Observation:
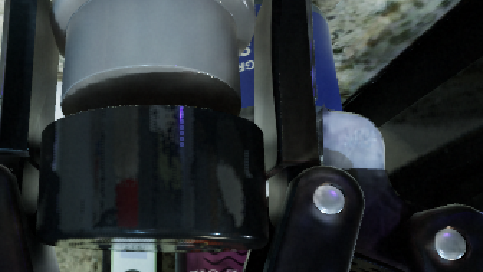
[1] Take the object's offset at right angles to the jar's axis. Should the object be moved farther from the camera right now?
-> Yes

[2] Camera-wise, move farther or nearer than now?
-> Farther

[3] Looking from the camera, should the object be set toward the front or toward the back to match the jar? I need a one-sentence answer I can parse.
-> It should be set toward the back.

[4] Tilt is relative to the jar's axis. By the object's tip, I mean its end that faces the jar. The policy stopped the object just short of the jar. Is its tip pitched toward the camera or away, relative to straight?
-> Its tip is pitched toward the camera.

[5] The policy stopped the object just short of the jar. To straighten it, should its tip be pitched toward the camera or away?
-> Its tip should be pitched away from the camera.
